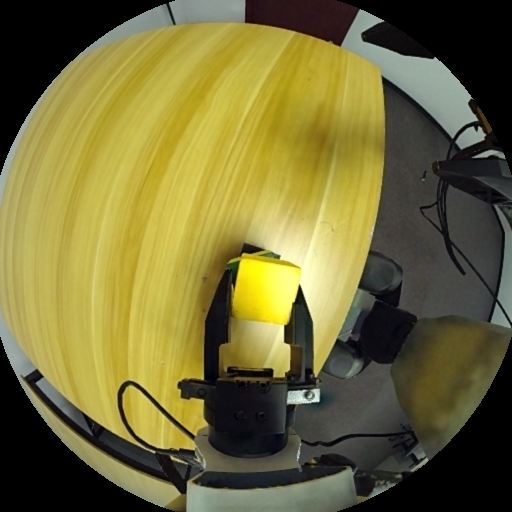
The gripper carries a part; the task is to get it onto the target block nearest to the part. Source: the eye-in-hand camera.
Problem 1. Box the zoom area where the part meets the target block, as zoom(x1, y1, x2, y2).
zoom(210, 210, 320, 320)
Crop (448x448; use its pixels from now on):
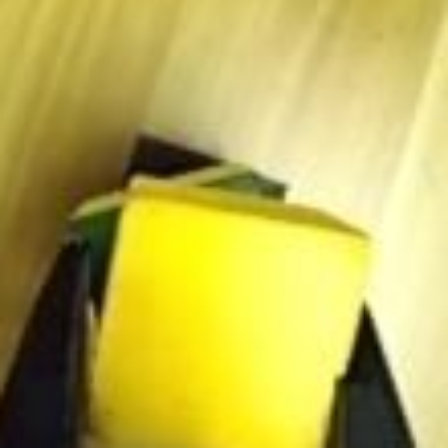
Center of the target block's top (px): (188, 289)
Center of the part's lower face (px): (209, 286)
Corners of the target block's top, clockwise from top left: (66, 219), (259, 167), (305, 353), (120, 403)
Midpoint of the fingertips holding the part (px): (216, 246)
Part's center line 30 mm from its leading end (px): (222, 323)
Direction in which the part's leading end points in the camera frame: [-0.04, -0.07, 1.00]
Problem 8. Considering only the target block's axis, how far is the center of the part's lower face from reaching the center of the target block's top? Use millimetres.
Can't tell exactly from nearly end-on: about 0 to 13 mm. A side view would help.
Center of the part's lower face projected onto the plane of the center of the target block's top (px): (209, 285)
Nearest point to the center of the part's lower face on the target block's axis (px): (188, 289)
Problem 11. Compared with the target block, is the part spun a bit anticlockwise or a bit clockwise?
clockwise
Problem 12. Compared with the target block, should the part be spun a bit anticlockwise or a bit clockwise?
anticlockwise
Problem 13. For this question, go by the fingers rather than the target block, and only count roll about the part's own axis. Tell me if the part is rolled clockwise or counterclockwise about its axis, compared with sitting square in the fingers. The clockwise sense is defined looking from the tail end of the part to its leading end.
Clockwise
